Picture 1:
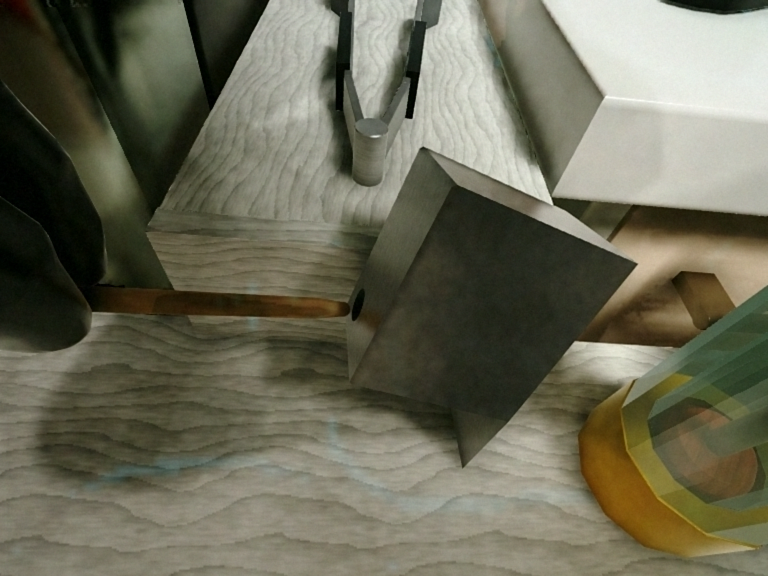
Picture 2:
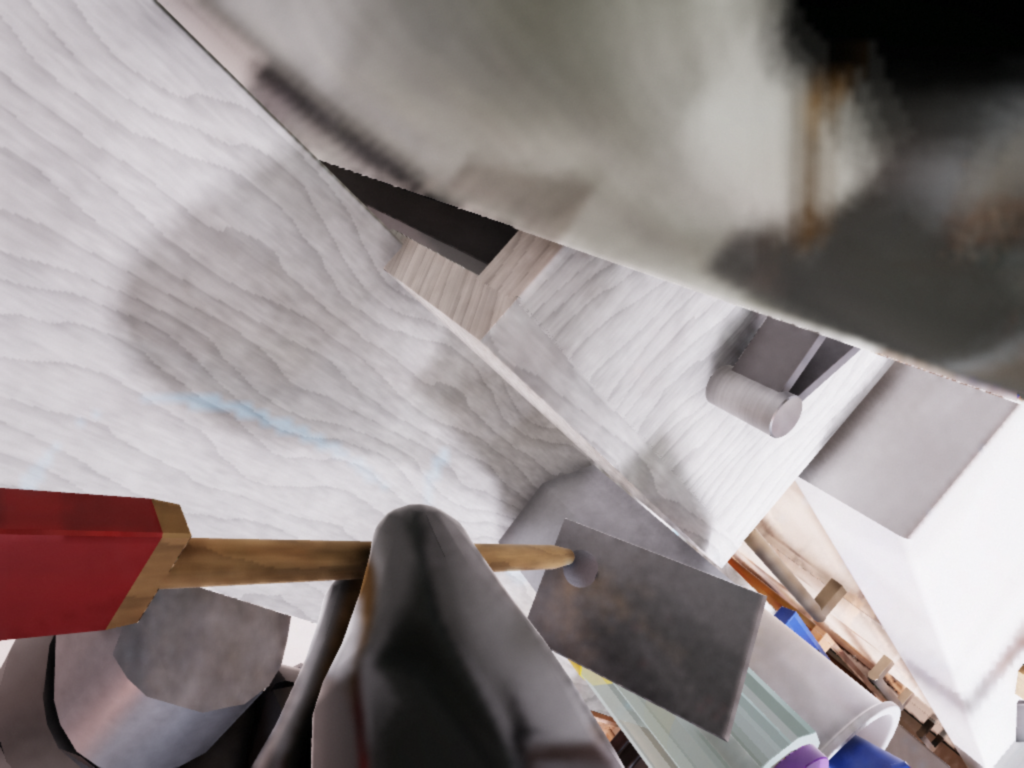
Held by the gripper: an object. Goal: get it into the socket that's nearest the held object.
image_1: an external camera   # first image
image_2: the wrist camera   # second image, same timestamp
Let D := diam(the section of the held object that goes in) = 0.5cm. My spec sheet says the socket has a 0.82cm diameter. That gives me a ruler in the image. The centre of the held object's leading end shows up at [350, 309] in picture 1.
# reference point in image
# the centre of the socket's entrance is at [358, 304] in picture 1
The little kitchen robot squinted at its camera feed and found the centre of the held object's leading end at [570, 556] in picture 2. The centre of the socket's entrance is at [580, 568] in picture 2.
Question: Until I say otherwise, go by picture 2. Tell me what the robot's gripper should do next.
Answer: Tilt the object's back end 11.5 degrees up in the image and 8.7 degrees closer to the camera, pivoting on its leading end. Shift the object 1.4 mm down in the image and 2.9 mm closer to the camera. Then push it straight in.
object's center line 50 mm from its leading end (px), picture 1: [104, 299]
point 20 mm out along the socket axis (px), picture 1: [274, 279]
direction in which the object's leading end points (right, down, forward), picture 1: [0.92, 0.06, 0.39]
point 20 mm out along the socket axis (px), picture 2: [554, 557]
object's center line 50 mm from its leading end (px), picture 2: [420, 558]
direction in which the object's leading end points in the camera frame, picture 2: [0.55, 0.24, 0.80]
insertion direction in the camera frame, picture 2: [0.36, 0.40, 0.85]
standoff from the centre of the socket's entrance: 0.8 mm
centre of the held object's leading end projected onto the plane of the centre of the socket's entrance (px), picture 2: [571, 557]
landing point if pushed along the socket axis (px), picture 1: [353, 310]

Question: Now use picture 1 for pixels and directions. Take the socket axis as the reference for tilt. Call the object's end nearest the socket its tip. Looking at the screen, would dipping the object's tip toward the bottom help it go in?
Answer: Yes
